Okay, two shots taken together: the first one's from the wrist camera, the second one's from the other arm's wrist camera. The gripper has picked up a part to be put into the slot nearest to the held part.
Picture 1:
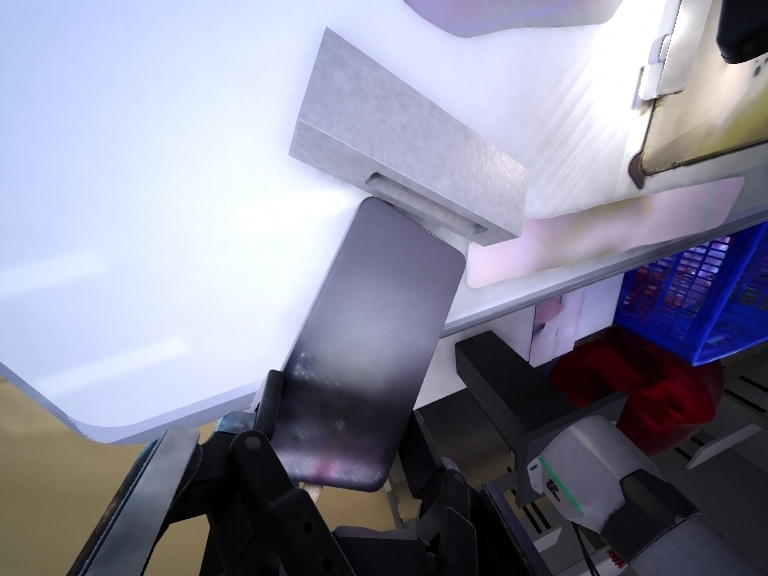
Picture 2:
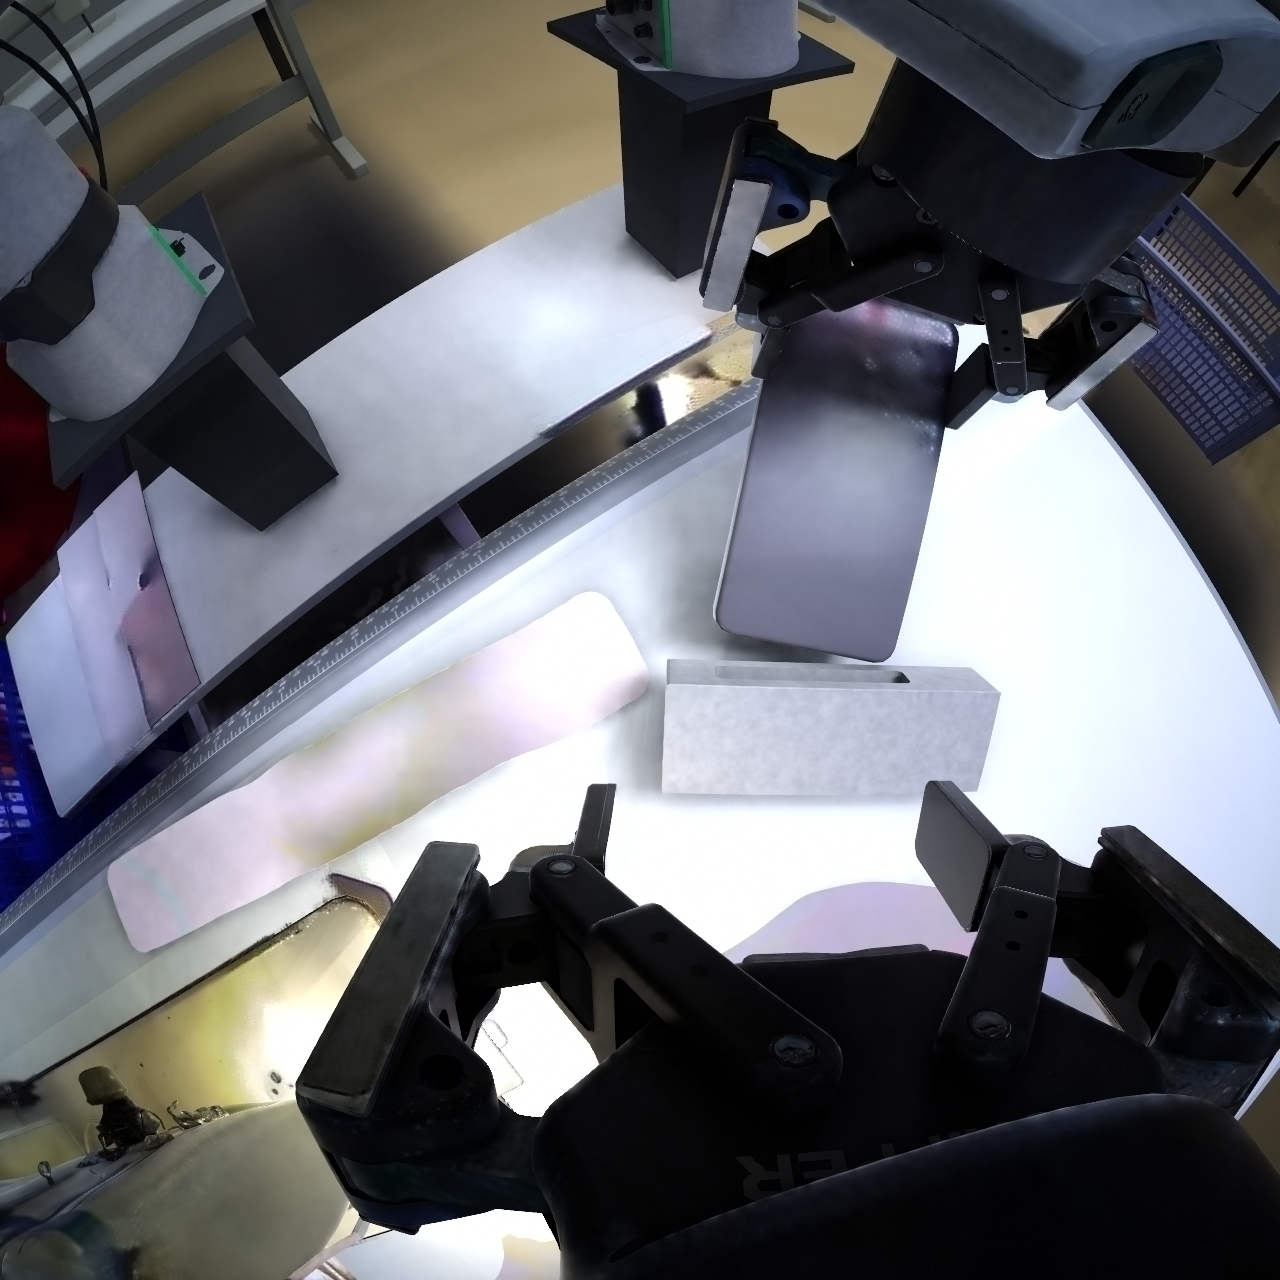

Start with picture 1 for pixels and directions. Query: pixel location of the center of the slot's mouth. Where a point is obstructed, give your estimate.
(431, 208)

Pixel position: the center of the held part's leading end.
(418, 228)

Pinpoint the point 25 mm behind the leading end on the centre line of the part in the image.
(403, 264)

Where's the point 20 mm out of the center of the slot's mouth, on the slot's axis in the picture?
(425, 240)

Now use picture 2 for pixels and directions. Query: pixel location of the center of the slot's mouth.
(814, 674)

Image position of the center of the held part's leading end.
(801, 646)

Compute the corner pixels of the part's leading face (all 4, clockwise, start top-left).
(716, 626), (874, 658), (884, 666), (720, 633)

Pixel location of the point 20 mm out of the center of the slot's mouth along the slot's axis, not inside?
(819, 626)

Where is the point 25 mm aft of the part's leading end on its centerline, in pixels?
(815, 588)

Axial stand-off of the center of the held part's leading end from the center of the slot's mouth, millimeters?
7 mm

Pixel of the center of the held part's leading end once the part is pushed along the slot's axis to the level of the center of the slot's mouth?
(800, 662)

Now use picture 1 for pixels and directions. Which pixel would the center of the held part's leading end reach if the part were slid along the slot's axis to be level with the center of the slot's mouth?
(420, 218)

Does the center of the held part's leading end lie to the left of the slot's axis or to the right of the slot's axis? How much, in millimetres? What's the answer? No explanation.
5 mm left

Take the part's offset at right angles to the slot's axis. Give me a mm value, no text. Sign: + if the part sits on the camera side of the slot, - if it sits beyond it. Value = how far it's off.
-14

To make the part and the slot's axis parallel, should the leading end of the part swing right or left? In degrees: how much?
10.9 degrees left

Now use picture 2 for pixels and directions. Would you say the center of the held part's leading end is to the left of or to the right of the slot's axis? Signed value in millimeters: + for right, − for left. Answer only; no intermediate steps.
-6
